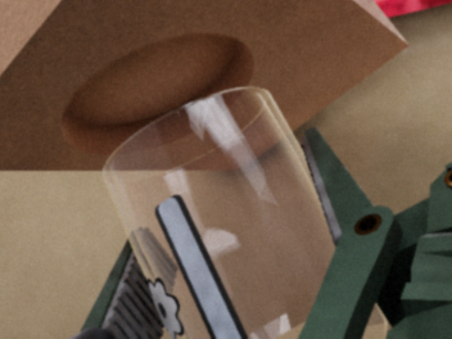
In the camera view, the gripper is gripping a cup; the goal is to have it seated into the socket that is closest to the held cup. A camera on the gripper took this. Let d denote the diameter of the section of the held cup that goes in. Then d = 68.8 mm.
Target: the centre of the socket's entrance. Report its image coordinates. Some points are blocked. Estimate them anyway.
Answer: (164, 101)

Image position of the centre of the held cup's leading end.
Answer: (190, 137)

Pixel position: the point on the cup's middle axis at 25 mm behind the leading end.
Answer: (219, 197)

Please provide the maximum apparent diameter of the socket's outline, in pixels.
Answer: 205

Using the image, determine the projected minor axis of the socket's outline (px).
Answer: 99

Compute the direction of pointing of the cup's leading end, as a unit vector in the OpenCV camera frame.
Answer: [-0.45, -0.82, 0.34]

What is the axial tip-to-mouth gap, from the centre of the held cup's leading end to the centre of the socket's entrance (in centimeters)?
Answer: 1.4

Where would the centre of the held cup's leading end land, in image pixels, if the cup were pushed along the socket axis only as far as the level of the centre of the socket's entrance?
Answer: (176, 107)

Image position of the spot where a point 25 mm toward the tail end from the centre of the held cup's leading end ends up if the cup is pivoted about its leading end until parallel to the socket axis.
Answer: (216, 196)

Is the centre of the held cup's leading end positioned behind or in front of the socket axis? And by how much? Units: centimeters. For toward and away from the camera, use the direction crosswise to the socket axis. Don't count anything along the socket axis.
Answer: 0.9 cm behind

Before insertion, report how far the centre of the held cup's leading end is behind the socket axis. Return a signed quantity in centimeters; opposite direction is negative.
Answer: +0.9

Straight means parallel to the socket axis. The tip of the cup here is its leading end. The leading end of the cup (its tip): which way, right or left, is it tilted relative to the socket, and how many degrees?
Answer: Left, 2°

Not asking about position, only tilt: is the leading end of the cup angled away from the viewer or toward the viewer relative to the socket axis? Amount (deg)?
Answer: 6° toward
